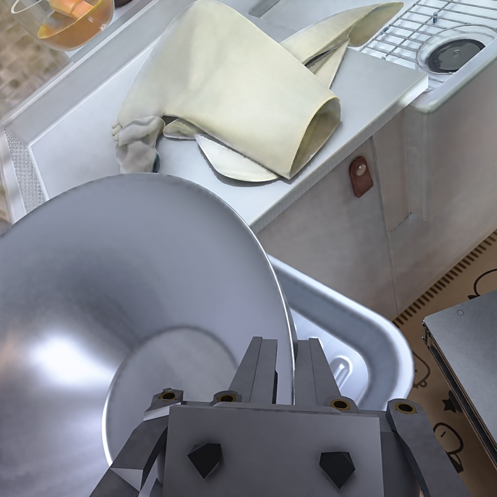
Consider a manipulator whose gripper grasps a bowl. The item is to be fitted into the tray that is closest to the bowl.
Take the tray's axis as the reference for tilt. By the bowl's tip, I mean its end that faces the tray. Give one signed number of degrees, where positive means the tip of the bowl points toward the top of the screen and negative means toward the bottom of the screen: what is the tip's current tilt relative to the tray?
3
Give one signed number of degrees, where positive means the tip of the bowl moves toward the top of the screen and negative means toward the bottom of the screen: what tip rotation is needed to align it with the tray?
-3
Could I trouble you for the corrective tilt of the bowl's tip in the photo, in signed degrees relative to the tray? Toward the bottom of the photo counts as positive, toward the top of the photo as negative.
+3°
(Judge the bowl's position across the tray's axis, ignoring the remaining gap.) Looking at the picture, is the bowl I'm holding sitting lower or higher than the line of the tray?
lower
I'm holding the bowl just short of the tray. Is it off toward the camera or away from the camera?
It's off toward the camera.
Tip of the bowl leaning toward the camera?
No
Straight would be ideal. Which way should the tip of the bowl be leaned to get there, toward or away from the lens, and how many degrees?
Toward the lens, 2°
